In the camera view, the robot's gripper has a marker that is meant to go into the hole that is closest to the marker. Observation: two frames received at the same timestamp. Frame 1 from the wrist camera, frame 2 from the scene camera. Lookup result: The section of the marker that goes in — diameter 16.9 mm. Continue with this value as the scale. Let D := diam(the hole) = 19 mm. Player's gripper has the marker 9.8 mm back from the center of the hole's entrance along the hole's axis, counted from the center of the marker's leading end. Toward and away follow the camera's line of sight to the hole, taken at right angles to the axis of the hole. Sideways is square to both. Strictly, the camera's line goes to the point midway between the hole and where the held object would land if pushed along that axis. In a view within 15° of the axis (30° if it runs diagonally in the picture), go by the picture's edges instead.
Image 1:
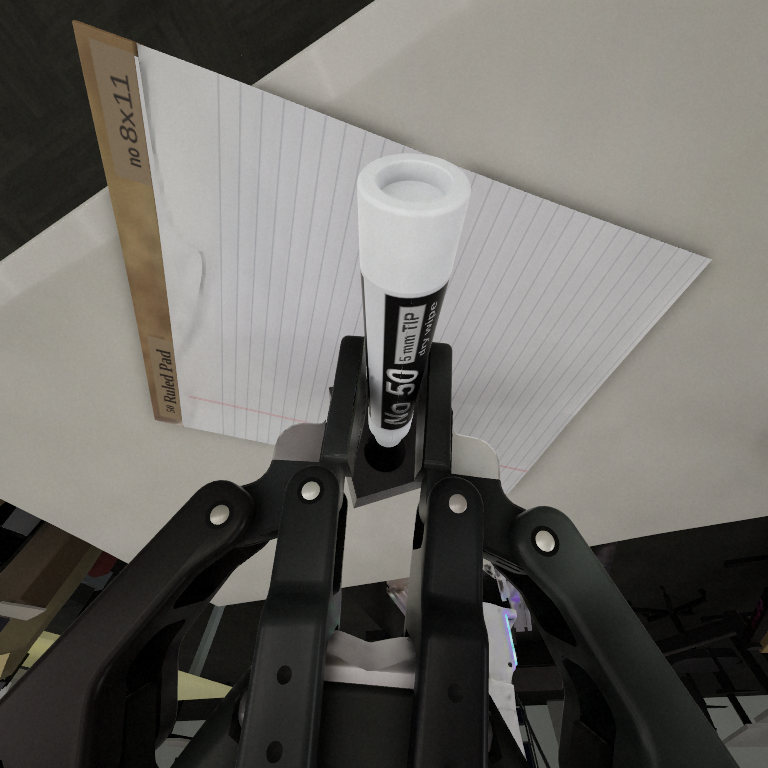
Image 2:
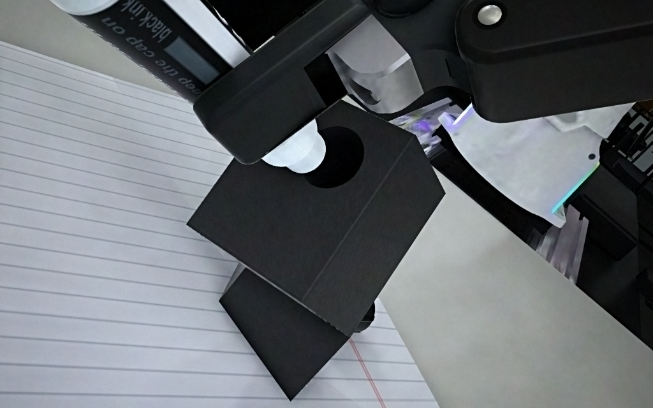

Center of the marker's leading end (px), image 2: (304, 151)
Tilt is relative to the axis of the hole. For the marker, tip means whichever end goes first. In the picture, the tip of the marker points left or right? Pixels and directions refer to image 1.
right
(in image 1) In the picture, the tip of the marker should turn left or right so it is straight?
left
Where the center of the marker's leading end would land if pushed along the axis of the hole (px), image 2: (317, 167)
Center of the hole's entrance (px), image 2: (331, 156)
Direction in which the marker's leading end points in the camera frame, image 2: [0.35, 0.27, 0.90]
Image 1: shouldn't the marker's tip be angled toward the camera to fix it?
no
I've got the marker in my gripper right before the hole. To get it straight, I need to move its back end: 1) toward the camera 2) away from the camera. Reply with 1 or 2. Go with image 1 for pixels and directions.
1
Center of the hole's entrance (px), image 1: (385, 450)
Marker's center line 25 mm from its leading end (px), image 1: (391, 408)
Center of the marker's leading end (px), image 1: (388, 434)
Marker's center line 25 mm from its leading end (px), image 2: (264, 115)
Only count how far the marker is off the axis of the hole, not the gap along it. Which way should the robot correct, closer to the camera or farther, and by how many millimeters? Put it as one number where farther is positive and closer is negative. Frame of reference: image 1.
-5 mm
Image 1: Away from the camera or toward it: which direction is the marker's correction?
Toward the camera.
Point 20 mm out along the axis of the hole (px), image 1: (391, 437)
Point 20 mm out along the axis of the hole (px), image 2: (304, 122)
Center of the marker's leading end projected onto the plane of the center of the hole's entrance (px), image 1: (385, 440)
